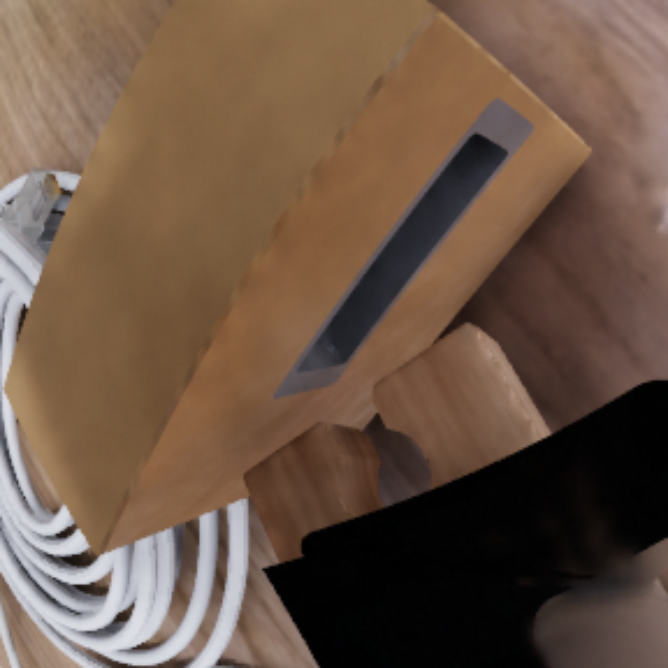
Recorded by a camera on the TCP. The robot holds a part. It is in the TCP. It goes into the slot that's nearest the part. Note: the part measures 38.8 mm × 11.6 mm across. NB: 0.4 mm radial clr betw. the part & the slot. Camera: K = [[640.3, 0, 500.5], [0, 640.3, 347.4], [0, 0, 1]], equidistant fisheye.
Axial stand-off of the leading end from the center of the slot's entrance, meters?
0.009 m
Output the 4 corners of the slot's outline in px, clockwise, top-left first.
[474, 131], [510, 152], [344, 364], [293, 373]
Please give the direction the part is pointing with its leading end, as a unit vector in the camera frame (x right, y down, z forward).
[-0.48, -0.81, 0.32]
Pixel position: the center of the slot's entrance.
[399, 261]
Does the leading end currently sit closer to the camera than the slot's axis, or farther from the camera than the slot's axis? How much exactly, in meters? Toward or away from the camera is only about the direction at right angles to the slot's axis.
0.006 m farther
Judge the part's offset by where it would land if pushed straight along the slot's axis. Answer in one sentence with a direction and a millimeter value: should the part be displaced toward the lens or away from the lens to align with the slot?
It should be displaced 6 mm toward the lens.
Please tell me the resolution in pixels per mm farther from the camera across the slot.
3.1
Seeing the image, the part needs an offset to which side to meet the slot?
The right
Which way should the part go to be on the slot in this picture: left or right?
right
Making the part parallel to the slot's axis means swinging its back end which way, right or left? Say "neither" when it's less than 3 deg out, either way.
right
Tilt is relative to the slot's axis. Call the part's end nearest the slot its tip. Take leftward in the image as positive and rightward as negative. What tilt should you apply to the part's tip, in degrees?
15°
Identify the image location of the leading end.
[364, 407]
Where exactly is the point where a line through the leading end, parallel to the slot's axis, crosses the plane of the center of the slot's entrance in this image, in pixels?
[321, 359]
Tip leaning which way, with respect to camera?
Away from the camera.
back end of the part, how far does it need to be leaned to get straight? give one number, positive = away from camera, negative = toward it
+6°
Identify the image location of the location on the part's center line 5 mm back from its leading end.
[380, 439]
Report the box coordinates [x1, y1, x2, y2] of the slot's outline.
[293, 131, 510, 373]
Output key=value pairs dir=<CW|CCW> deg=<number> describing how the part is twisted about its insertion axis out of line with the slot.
dir=CW deg=14
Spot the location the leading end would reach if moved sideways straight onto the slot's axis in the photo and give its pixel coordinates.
[447, 309]
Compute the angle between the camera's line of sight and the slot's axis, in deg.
67
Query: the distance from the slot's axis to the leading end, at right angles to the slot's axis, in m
0.018
